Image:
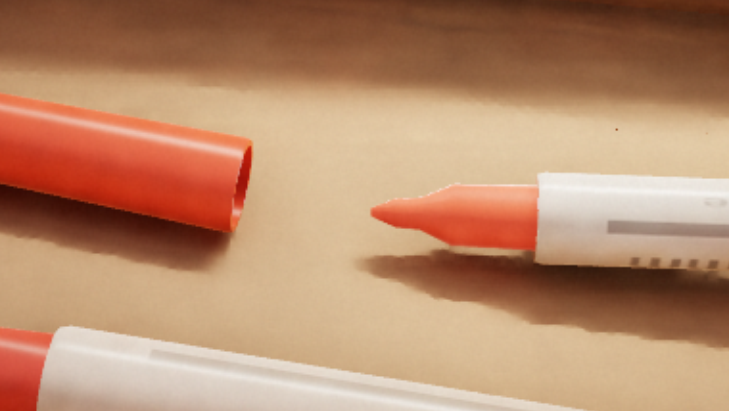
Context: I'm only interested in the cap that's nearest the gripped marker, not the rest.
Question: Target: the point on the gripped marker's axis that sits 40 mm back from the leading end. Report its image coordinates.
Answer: (697, 224)
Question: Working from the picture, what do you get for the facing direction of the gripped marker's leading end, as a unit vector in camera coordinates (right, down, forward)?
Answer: [-1.00, -0.04, -0.05]
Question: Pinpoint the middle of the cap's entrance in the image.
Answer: (241, 185)
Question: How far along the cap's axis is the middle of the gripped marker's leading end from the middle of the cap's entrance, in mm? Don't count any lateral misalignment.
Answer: 16 mm
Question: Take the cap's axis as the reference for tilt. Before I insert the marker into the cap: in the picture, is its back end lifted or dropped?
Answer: Lifted
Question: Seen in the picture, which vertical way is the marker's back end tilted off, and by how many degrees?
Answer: Up, 9°
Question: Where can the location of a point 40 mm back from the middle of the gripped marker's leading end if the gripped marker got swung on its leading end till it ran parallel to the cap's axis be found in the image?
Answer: (693, 276)
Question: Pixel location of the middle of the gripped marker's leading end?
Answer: (370, 212)
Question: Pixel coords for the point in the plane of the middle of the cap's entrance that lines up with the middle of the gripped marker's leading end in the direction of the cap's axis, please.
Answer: (242, 186)
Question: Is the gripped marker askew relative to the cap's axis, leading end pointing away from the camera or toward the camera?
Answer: Toward
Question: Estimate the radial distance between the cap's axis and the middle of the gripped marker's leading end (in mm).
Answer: 0 mm
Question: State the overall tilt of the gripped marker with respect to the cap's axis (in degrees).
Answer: 10°
